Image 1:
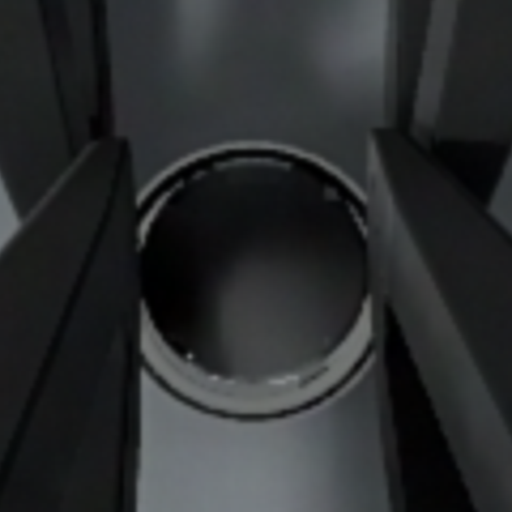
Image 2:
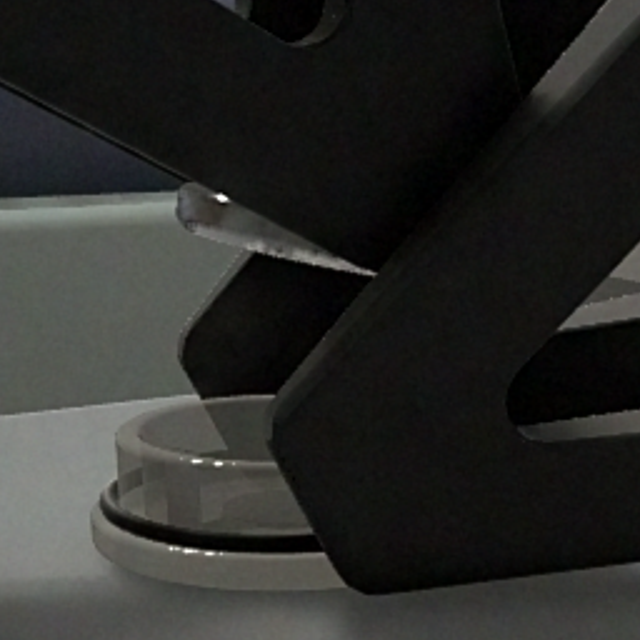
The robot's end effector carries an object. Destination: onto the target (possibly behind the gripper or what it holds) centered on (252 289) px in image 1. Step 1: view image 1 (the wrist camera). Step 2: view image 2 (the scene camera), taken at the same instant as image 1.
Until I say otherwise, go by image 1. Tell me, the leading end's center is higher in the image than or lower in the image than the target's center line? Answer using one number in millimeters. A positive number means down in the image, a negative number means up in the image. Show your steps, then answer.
Leading end at (254, 273), target at (252, 289)
Gap along the axis ≈ 12.7 mm
Pushed straight on, it lands at (252, 265)
Its miss has a component of 23.3 px up in the image
Scale that way ≈ 10.12 px/mm
Offset = 23.3 / 10.12 = 2.3 mm
Answer: -2.3
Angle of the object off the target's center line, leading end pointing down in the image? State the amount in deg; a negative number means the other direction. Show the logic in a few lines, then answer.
Leading end at (254, 273)
10 mm back along its center line: (254, 256)
If it were straight, that would be at (256, 281)
The difference has a component of 25.1 px up in the image
At about 12.16 px/mm, that's 25.1 / 12.16 = 2.1 mm
Its tail end leans asin(2.1 / 10) = 12° that way, so its leading end points down in the image
Answer: 12
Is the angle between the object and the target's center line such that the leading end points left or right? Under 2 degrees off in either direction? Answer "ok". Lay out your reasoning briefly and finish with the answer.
Leading end at (254, 273)
10 mm back along its center line: (254, 256)
If it were straight, that would be at (256, 281)
The difference has a component of 1.9 px left
At about 12.35 px/mm, that's 1.9 / 12.35 = 0.2 mm
Its tail end leans asin(0.2 / 10) = 1° that way, so its leading end points right
Answer: ok
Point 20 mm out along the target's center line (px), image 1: (255, 306)
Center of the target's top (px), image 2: (284, 425)
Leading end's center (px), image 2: (310, 254)
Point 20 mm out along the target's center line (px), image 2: (276, 150)
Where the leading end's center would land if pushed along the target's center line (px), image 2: (314, 424)
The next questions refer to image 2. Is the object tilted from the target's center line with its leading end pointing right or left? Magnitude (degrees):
Left, 11 degrees
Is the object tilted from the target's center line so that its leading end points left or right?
Left
